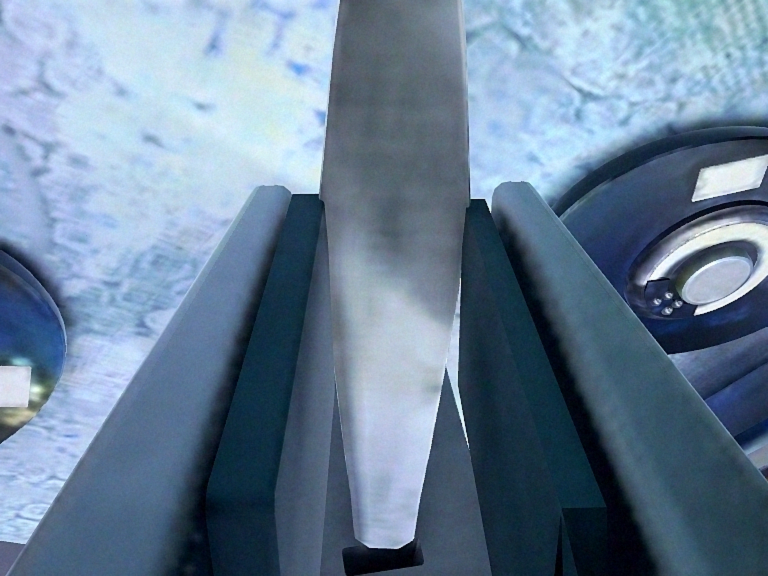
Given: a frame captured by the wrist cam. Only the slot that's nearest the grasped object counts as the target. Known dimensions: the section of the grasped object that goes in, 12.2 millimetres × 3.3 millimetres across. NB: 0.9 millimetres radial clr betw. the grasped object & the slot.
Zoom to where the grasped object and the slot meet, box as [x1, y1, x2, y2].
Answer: [240, 356, 460, 576]
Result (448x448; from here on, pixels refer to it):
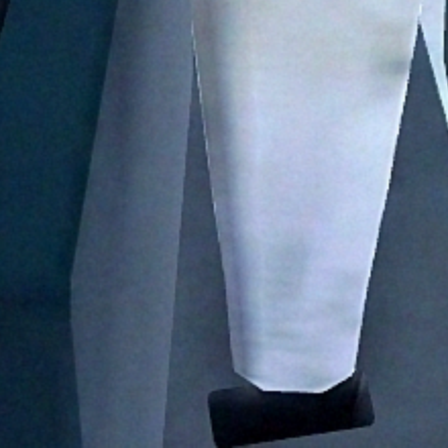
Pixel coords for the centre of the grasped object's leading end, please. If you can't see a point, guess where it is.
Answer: (293, 377)
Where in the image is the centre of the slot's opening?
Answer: (291, 408)
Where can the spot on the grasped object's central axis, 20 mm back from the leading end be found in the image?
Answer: (297, 257)
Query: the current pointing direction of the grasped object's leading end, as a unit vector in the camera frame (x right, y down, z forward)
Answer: [-0.01, 0.66, 0.75]
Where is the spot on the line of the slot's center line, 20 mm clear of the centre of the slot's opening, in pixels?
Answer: (308, 305)
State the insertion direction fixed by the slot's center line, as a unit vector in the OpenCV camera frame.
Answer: [-0.07, 0.65, 0.76]
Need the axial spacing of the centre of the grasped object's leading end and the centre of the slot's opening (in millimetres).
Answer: 10
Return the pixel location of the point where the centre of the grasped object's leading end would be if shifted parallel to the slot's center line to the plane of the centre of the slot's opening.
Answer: (285, 426)
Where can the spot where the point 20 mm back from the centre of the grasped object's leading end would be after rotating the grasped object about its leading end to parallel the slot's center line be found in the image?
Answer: (312, 262)
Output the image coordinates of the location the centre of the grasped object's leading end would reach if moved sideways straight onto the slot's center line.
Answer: (299, 357)
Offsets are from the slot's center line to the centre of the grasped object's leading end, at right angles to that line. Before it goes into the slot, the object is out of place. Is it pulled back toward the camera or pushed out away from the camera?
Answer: Pulled back
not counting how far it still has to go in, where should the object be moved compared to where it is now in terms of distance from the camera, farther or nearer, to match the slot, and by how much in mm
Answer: farther, 2 mm
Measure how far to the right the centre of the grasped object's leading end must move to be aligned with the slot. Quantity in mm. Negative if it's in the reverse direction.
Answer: 0
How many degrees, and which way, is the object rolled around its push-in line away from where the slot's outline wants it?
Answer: 11.8° clockwise.
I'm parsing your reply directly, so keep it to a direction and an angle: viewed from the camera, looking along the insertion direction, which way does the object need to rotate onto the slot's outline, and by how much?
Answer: counterclockwise 11.8°
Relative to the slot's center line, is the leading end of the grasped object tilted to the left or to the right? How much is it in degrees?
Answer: 3.2° right
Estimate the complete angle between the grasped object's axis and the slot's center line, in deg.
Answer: 3.3
